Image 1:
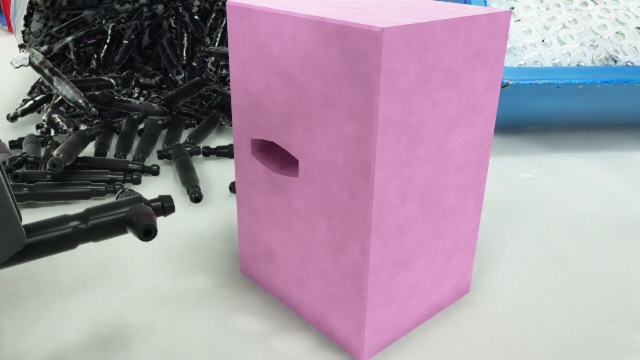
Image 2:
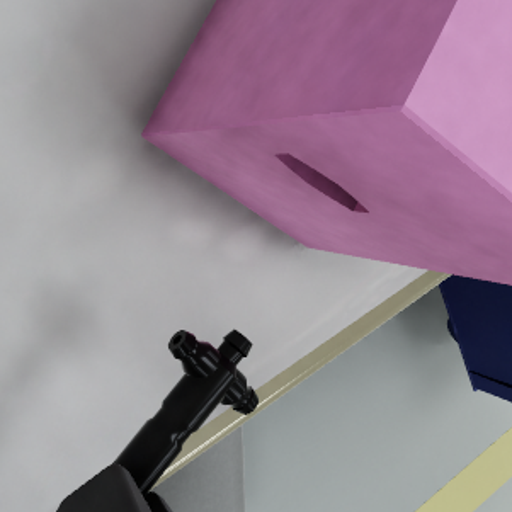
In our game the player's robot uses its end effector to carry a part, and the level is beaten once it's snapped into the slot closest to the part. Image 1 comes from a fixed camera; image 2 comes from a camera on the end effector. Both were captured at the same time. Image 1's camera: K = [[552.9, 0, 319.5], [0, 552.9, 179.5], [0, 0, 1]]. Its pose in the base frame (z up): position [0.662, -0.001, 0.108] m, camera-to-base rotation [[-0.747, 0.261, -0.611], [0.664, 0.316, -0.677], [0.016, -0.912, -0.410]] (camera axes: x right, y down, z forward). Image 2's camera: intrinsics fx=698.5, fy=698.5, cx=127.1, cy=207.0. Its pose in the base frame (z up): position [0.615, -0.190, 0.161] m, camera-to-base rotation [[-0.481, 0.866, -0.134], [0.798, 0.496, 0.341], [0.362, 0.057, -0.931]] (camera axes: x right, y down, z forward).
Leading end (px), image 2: x=243, y=336
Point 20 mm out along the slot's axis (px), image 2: x=274, y=275

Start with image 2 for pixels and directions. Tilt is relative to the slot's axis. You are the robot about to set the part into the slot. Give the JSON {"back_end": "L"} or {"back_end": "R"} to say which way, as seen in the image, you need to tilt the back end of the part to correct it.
{"back_end": "R"}

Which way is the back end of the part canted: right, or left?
It's canted left.

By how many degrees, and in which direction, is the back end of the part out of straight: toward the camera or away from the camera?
3°, toward the camera
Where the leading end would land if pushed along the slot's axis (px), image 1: x=278, y=169
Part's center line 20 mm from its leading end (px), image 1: x=86, y=226
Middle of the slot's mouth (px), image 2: x=322, y=183
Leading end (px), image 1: x=172, y=203
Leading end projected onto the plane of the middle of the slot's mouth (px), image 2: x=319, y=188
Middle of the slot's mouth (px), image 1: x=273, y=157

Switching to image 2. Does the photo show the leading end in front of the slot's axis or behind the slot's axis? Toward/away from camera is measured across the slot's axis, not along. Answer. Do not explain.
Behind
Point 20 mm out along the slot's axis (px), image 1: x=212, y=175
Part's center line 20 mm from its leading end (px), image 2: x=176, y=420

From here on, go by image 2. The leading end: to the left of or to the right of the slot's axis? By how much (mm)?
0 mm

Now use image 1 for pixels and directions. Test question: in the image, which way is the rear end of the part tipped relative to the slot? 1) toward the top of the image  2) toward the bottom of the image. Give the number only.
1

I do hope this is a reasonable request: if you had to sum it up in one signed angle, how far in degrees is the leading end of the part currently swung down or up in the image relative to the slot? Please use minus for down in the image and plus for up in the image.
-2°

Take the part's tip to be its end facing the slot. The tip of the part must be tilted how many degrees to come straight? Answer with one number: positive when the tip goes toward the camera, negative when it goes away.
-11°

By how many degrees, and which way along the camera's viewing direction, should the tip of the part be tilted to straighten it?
11° away from the camera
